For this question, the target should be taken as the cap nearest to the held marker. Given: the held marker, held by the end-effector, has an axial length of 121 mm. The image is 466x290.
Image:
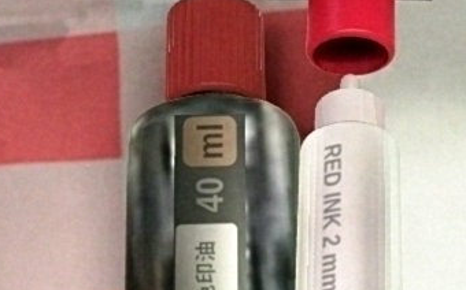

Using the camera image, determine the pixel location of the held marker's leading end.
(350, 76)
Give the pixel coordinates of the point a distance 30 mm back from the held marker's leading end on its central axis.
(349, 239)
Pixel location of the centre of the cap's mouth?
(350, 56)
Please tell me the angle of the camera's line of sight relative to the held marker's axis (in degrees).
48 degrees
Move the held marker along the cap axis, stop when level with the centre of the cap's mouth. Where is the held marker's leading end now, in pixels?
(350, 49)
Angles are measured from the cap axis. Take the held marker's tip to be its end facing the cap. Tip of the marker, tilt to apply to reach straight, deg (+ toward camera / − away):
14°
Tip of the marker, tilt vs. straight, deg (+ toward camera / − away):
-14°
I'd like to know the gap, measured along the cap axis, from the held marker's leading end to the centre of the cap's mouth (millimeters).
4.6 mm
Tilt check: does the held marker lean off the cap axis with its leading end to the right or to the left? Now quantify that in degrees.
0 degrees
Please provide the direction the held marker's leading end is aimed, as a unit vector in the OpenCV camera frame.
[0.02, -0.88, 0.47]
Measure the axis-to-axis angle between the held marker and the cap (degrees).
14 degrees
